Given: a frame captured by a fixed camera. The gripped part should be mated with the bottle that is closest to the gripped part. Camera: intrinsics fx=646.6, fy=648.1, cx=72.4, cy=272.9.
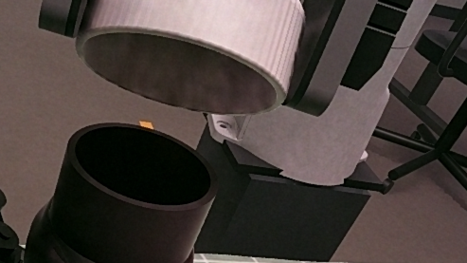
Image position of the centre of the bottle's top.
(143, 162)

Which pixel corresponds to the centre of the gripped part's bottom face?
(176, 77)

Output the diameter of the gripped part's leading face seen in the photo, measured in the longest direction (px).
218

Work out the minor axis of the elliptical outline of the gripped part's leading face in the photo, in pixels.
70

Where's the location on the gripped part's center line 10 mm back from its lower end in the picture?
(191, 27)

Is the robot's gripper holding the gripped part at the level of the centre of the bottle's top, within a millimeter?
no

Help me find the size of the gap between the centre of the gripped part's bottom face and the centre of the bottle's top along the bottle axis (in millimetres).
22

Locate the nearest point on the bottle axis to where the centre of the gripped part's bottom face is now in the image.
(177, 67)

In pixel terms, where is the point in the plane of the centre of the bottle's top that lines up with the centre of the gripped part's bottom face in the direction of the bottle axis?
(142, 174)

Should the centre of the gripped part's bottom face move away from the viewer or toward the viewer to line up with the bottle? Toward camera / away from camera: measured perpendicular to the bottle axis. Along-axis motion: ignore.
away

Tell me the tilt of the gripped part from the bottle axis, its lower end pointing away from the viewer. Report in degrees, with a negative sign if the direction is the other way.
-38

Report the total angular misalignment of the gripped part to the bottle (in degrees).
39
